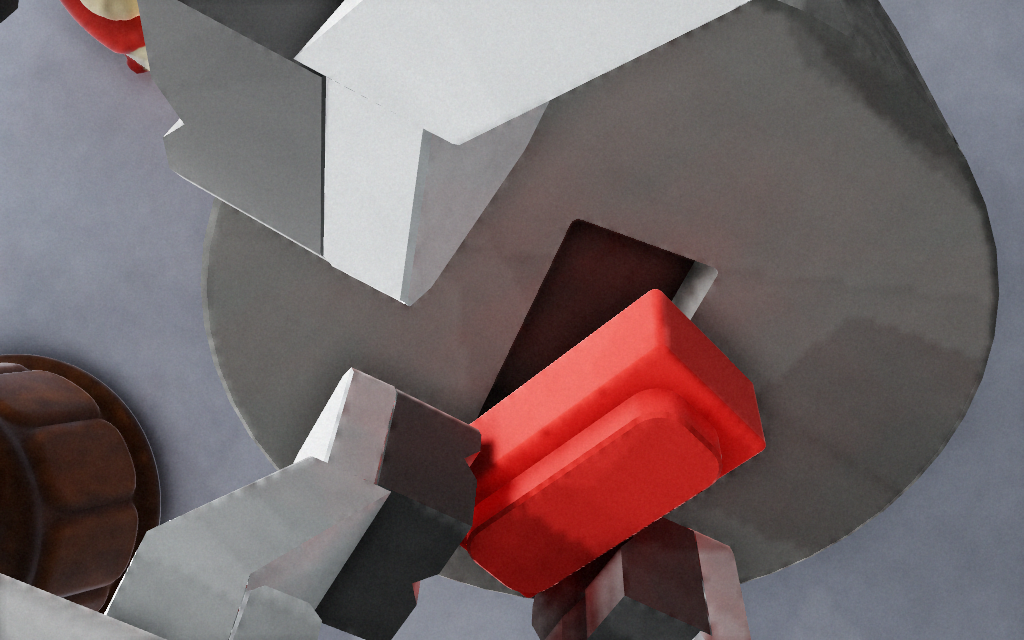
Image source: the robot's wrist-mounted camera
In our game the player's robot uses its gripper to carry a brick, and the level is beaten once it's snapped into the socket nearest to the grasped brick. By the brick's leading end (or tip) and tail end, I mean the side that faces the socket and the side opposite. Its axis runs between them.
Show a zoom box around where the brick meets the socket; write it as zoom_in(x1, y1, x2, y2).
zoom_in(320, 70, 850, 600)
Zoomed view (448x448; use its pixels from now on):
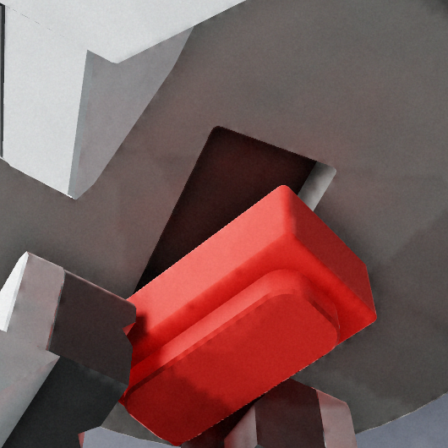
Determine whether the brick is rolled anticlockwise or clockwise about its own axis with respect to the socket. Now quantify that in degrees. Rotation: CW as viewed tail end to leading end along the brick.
26 degrees clockwise
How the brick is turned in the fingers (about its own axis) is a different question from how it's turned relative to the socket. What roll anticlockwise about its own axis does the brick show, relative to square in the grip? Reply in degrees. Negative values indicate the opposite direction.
-17
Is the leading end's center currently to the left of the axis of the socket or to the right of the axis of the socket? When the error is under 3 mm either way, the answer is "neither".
neither
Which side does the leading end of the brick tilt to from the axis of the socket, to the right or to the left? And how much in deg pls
1 degree left
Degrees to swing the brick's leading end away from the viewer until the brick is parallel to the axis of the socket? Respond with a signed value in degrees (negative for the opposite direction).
-5
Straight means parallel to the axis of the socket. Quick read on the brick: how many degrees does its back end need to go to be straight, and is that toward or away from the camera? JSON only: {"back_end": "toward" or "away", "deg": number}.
{"back_end": "away", "deg": 5}
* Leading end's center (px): (227, 295)
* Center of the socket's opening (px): (226, 240)
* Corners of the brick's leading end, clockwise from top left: (93, 323), (284, 181), (368, 266), (178, 393)
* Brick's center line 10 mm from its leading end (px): (228, 348)
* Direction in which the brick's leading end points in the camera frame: [0.05, -0.53, 0.84]
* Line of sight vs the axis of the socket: 39 degrees
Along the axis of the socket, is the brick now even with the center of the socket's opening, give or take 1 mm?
No
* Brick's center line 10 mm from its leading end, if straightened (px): (226, 353)
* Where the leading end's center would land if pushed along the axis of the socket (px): (228, 244)
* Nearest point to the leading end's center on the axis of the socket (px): (225, 292)
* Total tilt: 5 degrees
